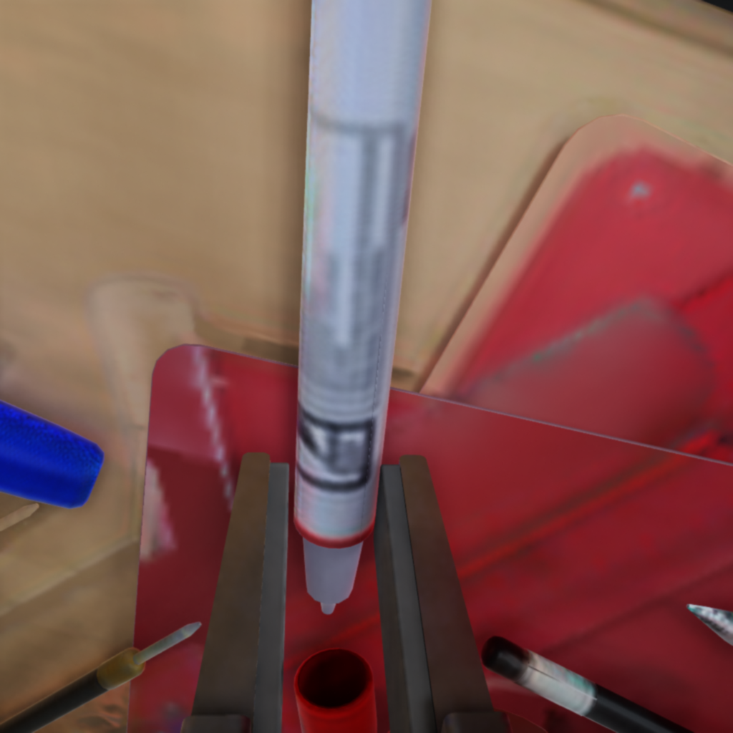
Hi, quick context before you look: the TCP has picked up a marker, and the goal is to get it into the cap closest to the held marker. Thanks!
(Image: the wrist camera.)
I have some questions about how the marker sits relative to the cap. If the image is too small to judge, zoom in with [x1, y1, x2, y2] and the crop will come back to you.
[90, 383, 440, 733]
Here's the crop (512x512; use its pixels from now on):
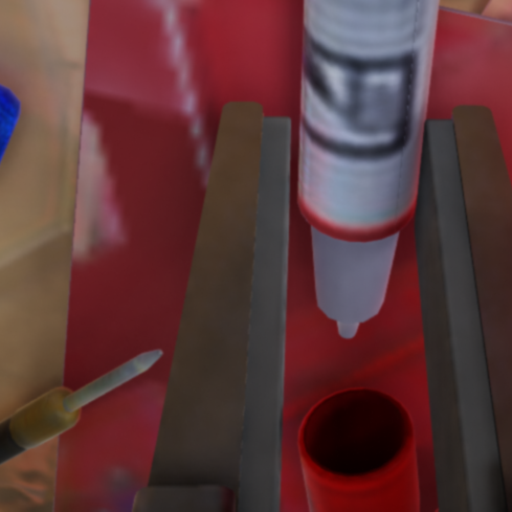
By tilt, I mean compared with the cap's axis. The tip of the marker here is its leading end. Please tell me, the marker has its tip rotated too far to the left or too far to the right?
Too far to the left.
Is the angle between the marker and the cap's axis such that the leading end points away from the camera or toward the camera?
away
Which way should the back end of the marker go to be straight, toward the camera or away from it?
Away from the camera, by 6°.
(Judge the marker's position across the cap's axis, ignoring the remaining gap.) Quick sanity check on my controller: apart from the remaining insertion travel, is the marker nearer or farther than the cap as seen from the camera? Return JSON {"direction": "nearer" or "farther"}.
{"direction": "farther"}
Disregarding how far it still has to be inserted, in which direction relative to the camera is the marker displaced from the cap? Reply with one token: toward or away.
away
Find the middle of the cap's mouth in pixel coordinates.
[355, 431]
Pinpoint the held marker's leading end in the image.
[347, 331]
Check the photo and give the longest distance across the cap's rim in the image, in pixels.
99
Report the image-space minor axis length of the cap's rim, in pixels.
80
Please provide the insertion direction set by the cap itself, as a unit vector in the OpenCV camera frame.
[0.06, 0.87, 0.48]
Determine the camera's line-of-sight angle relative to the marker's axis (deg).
40
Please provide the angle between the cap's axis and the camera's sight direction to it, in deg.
40
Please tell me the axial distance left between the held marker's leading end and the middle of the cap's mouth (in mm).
15.9
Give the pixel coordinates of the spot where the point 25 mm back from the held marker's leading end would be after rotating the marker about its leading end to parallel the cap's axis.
[330, 184]
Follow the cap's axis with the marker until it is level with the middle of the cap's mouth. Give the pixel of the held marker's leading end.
[356, 414]
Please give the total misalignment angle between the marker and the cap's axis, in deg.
9
